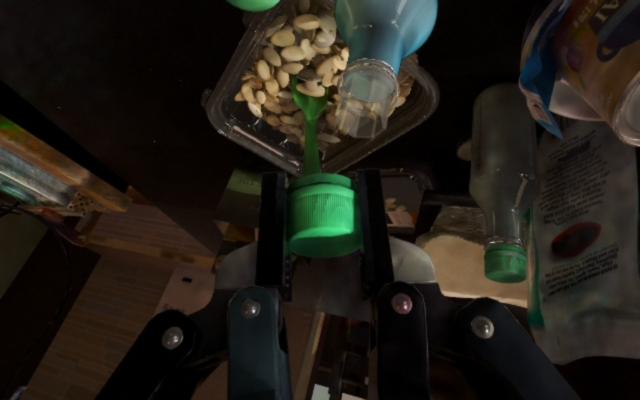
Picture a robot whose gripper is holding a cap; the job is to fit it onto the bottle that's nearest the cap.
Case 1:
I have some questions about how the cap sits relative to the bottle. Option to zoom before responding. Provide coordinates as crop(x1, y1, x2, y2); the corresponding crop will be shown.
crop(200, 60, 450, 310)
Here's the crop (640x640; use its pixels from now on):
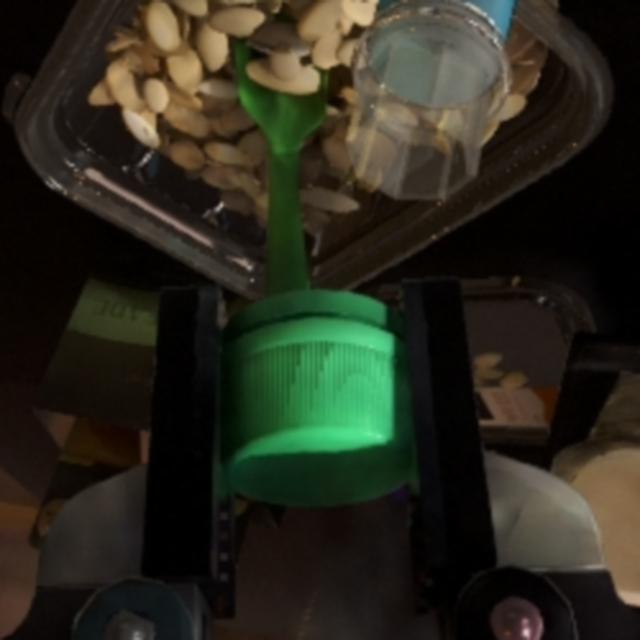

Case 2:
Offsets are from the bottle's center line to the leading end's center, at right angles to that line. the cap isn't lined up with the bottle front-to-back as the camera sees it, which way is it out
forward, toward the camera

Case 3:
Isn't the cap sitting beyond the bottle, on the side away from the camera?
No

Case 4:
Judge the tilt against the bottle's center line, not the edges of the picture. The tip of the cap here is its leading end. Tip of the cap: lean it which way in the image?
Right

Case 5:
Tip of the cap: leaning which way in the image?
Left

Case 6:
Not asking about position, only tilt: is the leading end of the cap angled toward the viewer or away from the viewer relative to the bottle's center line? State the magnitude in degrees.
2.6° away

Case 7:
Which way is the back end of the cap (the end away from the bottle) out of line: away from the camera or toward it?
Toward it
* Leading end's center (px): (313, 340)
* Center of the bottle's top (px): (410, 158)
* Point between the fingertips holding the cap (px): (313, 316)
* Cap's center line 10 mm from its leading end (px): (316, 408)
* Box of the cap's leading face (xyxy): [220, 288, 407, 383]
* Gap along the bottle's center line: 36.5 mm
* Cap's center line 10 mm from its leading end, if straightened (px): (296, 407)
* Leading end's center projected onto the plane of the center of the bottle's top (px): (368, 135)
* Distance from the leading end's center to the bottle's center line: 7.6 mm
